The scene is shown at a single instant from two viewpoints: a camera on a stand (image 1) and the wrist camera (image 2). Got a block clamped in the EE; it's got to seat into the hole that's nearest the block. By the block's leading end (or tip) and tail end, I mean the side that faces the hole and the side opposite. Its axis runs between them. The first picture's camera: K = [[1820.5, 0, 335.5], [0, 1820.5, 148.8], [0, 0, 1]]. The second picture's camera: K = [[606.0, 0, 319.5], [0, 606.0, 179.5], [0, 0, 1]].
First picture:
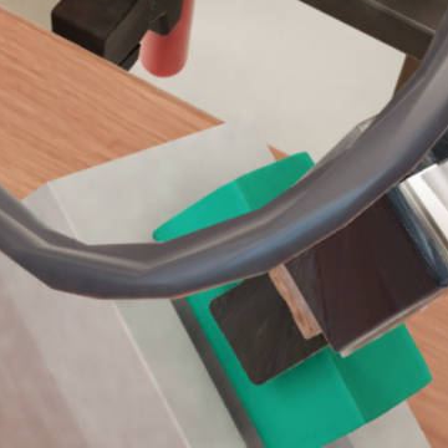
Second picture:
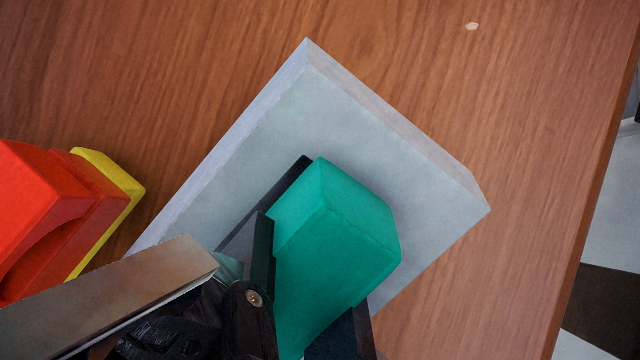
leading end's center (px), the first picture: (249, 330)
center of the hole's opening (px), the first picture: (252, 354)
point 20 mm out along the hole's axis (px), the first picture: (312, 320)
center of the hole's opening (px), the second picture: (278, 250)
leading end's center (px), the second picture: (294, 244)
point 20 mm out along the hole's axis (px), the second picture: (276, 290)
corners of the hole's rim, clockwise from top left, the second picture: (302, 152), (382, 211), (258, 333), (180, 286)
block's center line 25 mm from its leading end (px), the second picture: (292, 295)
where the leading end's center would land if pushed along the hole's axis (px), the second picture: (294, 243)
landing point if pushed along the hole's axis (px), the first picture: (247, 331)
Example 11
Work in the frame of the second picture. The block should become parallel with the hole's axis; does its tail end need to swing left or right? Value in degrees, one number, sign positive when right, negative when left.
1
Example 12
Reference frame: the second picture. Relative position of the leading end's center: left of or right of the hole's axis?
right
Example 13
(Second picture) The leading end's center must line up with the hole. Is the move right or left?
left
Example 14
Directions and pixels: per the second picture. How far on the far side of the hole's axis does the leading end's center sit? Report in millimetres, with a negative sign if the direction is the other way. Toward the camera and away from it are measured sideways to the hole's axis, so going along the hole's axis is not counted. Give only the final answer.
-2.9
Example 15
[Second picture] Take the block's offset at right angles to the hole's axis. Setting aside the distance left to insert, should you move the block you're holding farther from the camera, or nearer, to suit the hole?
Farther
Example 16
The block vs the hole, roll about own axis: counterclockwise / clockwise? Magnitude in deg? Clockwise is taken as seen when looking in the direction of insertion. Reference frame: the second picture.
counterclockwise, 1 deg
